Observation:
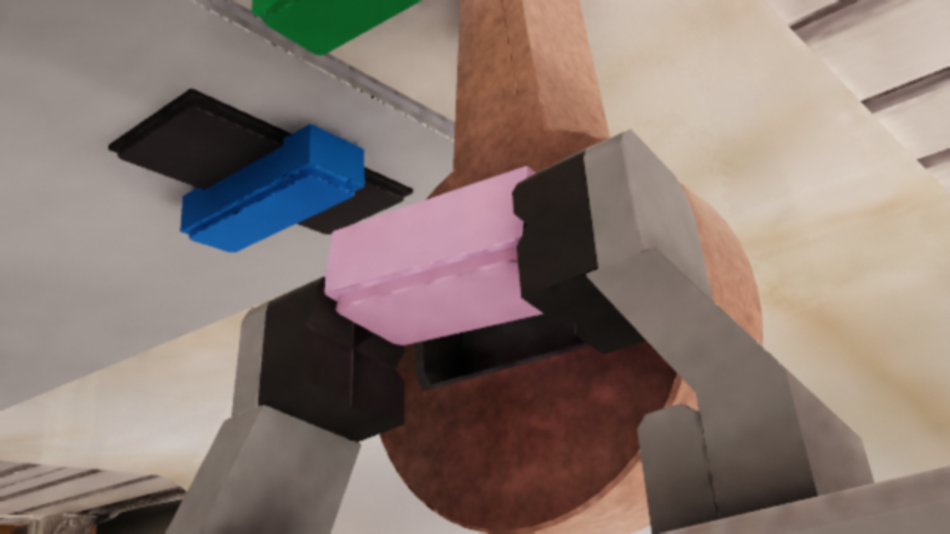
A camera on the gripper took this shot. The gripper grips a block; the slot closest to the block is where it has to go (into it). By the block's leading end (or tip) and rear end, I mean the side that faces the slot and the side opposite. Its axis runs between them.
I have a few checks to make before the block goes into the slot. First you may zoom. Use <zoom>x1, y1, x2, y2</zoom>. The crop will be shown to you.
<zoom>310, 70, 760, 520</zoom>
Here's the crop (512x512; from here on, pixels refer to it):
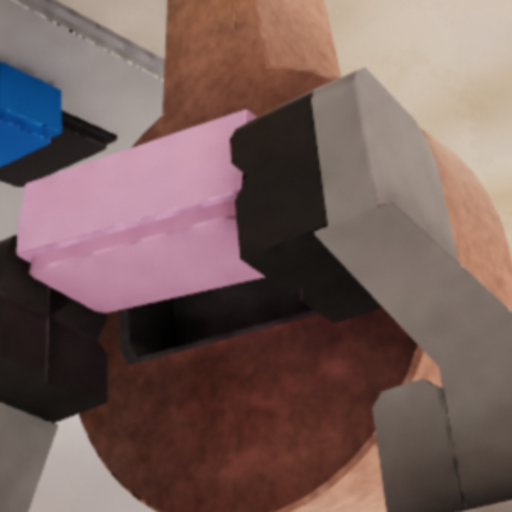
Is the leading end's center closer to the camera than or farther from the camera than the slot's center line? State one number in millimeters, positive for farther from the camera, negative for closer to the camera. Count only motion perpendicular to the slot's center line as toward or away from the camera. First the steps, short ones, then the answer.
Leading end at (206, 252), slot at (223, 284)
Gap along the axis ≈ 9.2 mm
Pushed straight in, it lands at (253, 269)
Its miss has a component of 23.8 px closer to the camera
Scale that way ≈ 5.99 px/mm
Offset = 23.8 / 5.99 = 4.0 mm
Final answer: -4.0
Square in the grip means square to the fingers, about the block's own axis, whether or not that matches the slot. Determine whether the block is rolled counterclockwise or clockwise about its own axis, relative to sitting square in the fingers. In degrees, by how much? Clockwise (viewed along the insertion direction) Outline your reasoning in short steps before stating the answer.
Across its leading end, its midline runs from (203, 296) to (210, 210)
Square in the fingers, that would run from (209, 295) to (204, 212)
So it's rolled about 9° clockwise
Final answer: Clockwise, 9°
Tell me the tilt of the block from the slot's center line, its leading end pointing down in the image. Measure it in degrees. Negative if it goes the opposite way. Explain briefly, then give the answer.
Leading end at (206, 252)
10 mm back along its center line: (154, 217)
If it were straight, that would be at (149, 231)
The difference has a component of 15.3 px up in the image
At about 8.9 px/mm, that's 15.3 / 8.9 = 1.7 mm
Its rear end leans asin(1.7 / 10) = 10° that way, so its leading end points down in the image
Final answer: 10
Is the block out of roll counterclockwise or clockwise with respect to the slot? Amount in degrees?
Clockwise, 2°
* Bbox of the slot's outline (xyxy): [127, 200, 338, 359]
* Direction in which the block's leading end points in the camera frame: [0.60, 0.42, 0.69]
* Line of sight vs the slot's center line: 42°
